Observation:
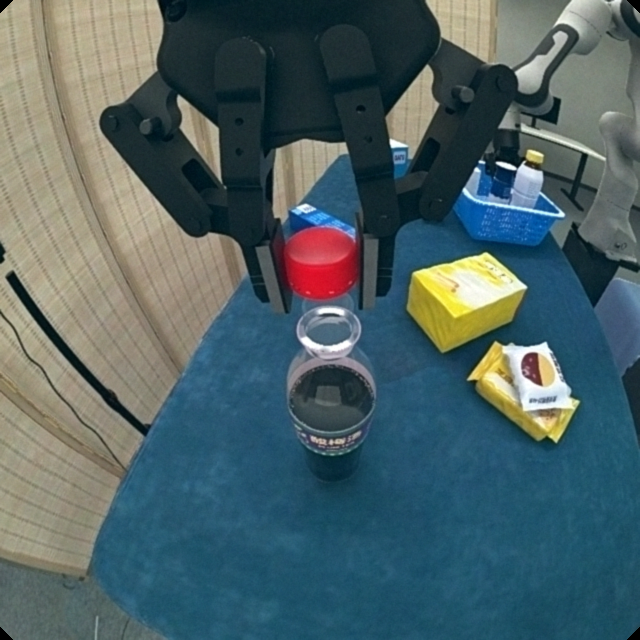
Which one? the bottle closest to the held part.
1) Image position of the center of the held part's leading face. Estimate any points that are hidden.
(322, 275)
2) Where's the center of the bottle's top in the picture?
(327, 304)
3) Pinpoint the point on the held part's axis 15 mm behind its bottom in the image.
(319, 248)
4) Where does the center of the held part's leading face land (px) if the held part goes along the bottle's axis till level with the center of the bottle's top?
(323, 302)
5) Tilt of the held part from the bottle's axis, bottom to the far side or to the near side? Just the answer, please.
Far side
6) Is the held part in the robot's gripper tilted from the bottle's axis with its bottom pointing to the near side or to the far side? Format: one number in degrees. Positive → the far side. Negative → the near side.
+4
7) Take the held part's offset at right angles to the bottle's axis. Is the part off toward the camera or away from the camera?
away from the camera
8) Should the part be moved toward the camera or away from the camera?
toward the camera
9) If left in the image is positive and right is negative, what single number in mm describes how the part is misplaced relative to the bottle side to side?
+1.8 mm
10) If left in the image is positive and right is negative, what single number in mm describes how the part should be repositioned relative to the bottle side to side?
-1.8 mm
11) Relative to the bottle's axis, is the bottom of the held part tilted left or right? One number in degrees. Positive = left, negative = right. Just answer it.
-1
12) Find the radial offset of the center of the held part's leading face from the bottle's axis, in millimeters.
2.4 mm
